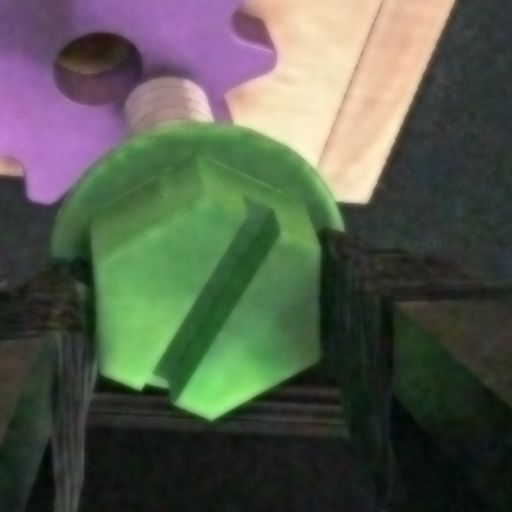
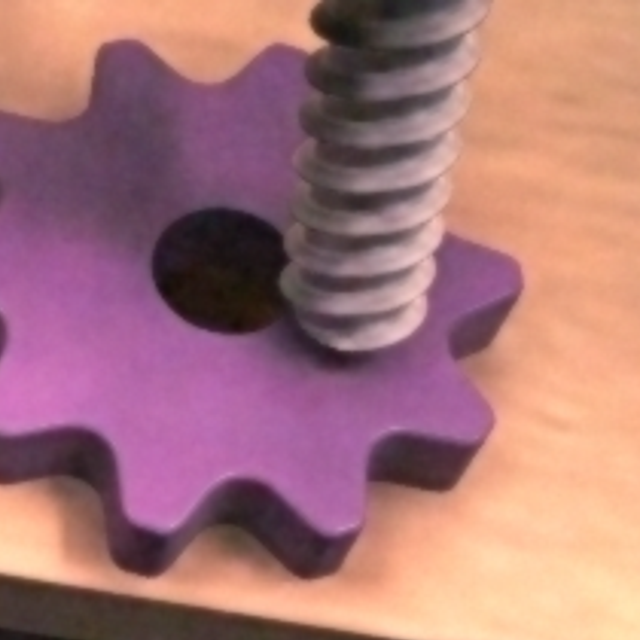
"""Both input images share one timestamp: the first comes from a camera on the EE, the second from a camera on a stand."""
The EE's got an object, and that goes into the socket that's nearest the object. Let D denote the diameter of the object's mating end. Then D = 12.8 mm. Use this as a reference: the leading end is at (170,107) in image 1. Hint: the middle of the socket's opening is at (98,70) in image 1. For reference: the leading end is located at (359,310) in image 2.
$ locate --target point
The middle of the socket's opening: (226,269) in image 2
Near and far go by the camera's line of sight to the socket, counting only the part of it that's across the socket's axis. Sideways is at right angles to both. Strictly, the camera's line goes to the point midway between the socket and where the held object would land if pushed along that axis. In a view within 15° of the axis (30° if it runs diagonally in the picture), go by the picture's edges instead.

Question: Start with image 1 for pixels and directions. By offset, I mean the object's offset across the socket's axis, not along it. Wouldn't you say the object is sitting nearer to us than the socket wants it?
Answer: No

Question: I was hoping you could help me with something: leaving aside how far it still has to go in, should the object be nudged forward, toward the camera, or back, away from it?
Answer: forward

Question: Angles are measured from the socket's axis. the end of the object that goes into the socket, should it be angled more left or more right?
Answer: left

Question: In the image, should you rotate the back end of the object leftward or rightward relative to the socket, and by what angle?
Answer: Rightward, 2°

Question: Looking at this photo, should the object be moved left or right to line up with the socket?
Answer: It should be moved left.

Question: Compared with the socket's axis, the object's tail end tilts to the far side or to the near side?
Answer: Near side

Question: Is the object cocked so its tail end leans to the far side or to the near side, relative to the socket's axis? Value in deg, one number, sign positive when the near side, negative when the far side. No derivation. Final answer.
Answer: 16
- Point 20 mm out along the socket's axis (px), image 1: (116,155)
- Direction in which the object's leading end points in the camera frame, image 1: [-0.03, -0.36, 0.93]
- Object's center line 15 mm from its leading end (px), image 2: (384,160)
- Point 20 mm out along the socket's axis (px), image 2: (275,110)
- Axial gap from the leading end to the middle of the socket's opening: 2.4 mm
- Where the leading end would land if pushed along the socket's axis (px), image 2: (352,326)
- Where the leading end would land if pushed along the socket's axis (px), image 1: (167,97)

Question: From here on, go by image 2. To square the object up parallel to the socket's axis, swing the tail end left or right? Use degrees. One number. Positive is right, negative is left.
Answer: 11

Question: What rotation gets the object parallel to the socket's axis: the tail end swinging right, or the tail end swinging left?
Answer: Right
